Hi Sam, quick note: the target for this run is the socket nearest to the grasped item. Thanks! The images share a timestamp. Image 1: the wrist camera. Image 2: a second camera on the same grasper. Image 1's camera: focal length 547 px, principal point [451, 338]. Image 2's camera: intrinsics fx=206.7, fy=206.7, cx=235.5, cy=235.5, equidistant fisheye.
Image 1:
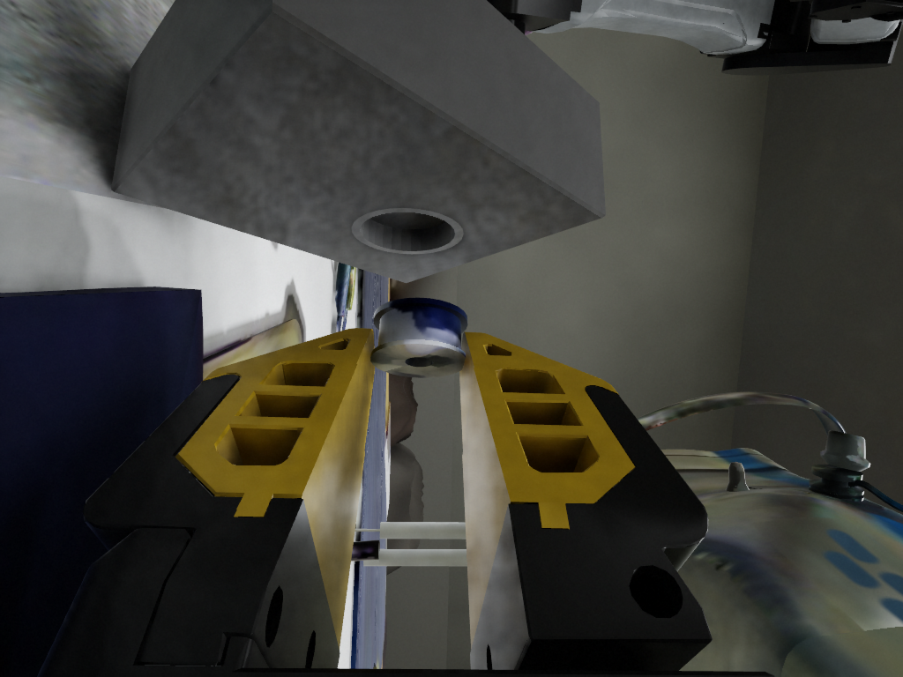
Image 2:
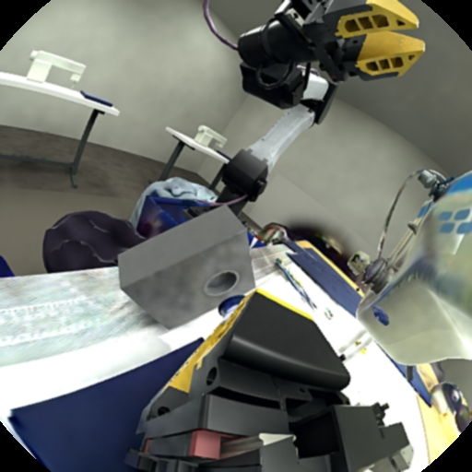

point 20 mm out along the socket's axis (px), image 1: [405, 309]
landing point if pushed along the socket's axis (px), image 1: [423, 226]
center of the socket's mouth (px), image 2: [222, 283]

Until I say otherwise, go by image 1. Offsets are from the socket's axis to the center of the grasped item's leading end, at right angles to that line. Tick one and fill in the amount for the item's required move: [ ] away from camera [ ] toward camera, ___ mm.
Away from camera, 5 mm

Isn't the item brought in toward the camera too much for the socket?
Yes
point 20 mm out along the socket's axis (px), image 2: [234, 305]
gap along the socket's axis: 23 mm
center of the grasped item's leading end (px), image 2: [234, 306]
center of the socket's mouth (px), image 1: [407, 233]

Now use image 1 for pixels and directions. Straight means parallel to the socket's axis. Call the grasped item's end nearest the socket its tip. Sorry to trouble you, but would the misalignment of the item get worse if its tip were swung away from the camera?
Yes

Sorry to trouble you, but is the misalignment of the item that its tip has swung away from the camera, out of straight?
Yes
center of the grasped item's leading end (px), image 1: [420, 319]

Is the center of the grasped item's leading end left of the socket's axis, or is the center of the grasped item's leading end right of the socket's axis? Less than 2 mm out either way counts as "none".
right
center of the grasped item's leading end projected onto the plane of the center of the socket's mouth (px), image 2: [219, 279]
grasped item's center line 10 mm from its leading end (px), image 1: [419, 358]

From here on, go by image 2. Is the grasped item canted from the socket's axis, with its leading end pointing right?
yes

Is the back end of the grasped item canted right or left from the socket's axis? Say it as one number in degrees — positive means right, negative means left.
-7
